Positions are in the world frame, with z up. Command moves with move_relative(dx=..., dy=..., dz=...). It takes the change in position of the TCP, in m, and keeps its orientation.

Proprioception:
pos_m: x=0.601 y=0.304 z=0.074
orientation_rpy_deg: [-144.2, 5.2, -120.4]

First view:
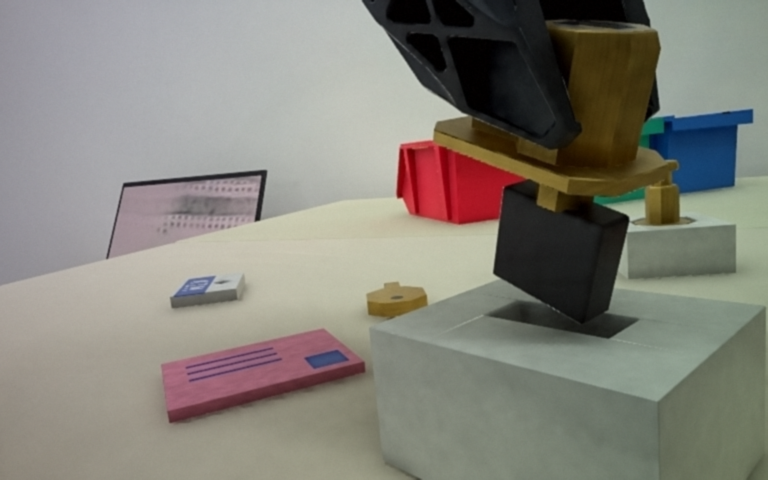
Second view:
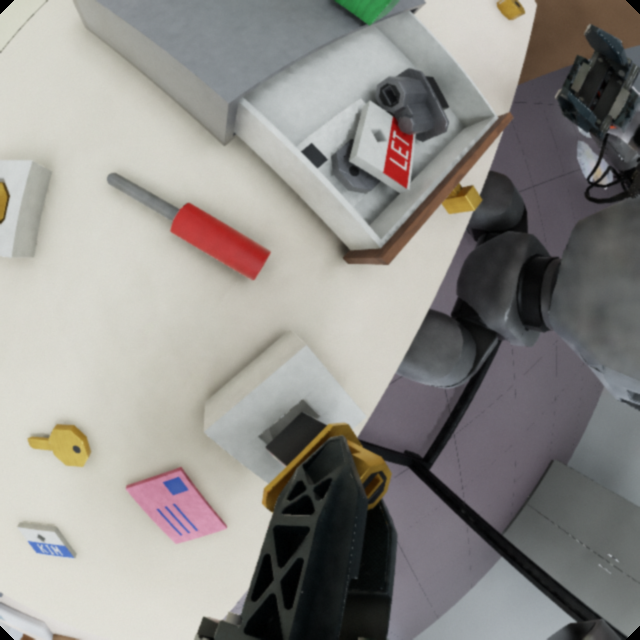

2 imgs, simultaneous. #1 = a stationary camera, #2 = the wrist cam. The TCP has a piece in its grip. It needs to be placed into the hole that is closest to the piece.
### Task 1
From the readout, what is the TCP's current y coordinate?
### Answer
0.304
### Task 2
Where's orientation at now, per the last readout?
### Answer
[-144.2, 5.2, -120.4]
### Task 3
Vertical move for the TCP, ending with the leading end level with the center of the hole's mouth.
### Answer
move_relative(dx=0.000, dy=0.000, dz=-0.005)
